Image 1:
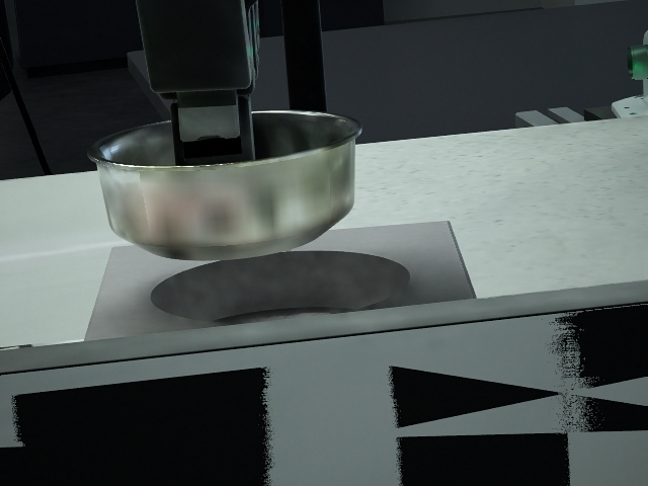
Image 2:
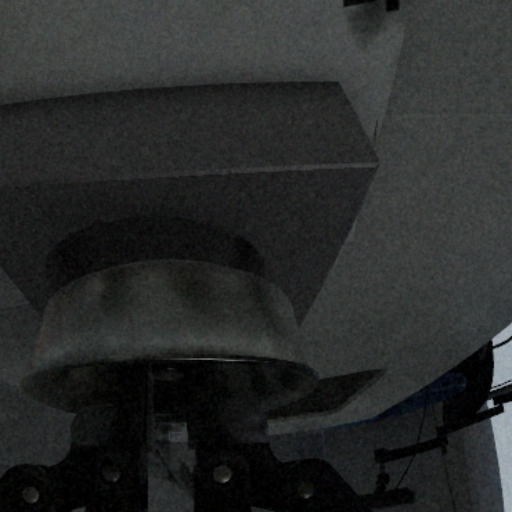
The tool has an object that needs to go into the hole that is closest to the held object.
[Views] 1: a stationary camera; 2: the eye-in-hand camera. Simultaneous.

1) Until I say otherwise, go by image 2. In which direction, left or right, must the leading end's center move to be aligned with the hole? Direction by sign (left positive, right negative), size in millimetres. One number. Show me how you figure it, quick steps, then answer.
Leading end at (168, 303), hole at (154, 283)
Gap along the axis ≈ 13.6 mm
Pushed straight in, it lands at (167, 264)
Its miss has a component of 12.9 px right
Scale that way ≈ 3.04 px/mm
Offset = 12.9 / 3.04 = 4.2 mm
Answer: 4.2

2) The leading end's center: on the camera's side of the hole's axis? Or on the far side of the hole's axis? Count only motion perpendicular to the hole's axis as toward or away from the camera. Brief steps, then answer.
Image 2: leading end at (168, 303), hole at (154, 283)
Image 1: leading end at (234, 238), hole at (280, 284)
Let g be the gap along the axis, d the offset away from image 2's camera, and s the offset to the right in image 2
s ≈ 4.2 mm
In image 2 it looks 6.2 mm out along the axis: 0.88 g + 0.47 d - 0.01 s = 6.2
In image 1 it looks -12.1 mm across the axis (right is positive): 0.99 d + 0.11 s = -12.1
Solving: g = 13.9 mm, d = -12.7 mm
Answer: Camera's side
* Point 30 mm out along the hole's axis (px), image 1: (271, 184)
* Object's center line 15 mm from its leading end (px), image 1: (229, 187)
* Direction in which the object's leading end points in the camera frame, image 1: [0.08, 0.97, 0.24]
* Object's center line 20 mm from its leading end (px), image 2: (168, 367)
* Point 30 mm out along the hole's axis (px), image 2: (153, 367)
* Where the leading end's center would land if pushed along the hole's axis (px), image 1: (238, 283)

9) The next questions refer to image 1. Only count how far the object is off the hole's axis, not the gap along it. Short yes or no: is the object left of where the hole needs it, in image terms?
Yes

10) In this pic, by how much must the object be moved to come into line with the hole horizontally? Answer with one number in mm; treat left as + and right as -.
-12.1 mm
